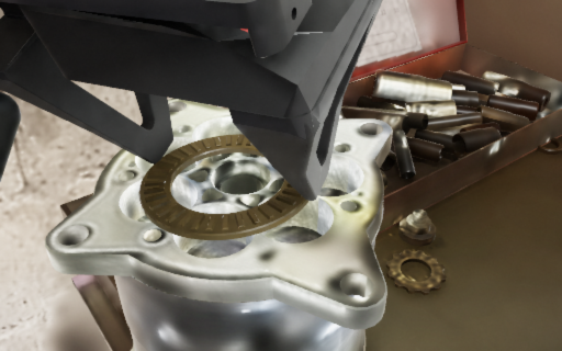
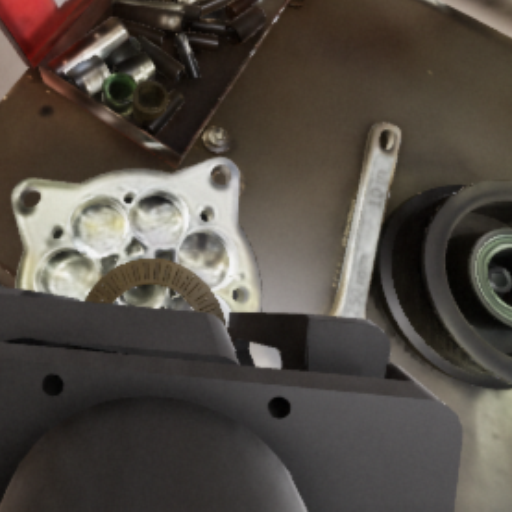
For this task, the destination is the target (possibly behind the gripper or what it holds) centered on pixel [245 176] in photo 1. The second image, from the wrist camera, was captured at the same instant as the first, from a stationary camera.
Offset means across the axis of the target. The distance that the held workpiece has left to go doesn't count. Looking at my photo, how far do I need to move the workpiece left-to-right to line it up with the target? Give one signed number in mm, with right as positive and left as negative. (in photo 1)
+7.1 mm
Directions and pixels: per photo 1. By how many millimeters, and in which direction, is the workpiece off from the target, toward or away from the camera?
19.5 mm toward the camera
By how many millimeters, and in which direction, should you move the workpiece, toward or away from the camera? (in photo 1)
19.5 mm away from the camera
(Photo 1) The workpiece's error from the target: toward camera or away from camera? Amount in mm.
Toward camera, 19.5 mm.
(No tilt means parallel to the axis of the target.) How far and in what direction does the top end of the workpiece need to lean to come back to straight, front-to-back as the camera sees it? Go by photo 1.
2° toward the camera
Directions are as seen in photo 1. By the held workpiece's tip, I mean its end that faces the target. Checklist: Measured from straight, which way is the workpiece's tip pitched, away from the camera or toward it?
The tip is pitched 2° toward the camera.
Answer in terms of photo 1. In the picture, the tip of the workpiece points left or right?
right
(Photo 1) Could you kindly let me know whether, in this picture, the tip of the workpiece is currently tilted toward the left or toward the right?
The tip is tilted toward the right.
